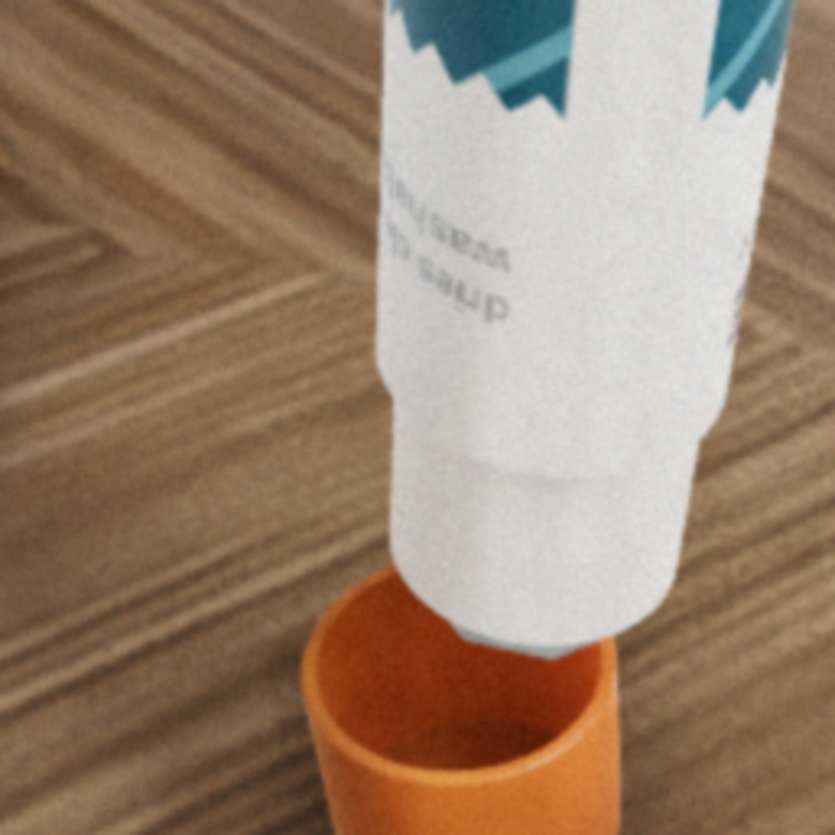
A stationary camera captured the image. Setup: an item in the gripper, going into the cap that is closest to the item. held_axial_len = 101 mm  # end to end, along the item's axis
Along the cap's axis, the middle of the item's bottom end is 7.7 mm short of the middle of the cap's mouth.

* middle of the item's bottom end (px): (532, 576)
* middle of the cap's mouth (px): (460, 661)
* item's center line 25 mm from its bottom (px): (556, 342)
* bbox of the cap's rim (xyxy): [316, 559, 601, 771]
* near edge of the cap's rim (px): (470, 771)
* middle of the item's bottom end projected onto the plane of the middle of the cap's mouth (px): (537, 637)

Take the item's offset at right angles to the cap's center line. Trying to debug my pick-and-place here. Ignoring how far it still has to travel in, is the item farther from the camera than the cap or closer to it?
Farther

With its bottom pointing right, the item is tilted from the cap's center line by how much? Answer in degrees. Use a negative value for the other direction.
-7.4

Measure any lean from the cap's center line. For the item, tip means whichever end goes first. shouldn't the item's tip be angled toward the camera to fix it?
no

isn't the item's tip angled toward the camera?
yes
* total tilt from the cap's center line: 7.6°
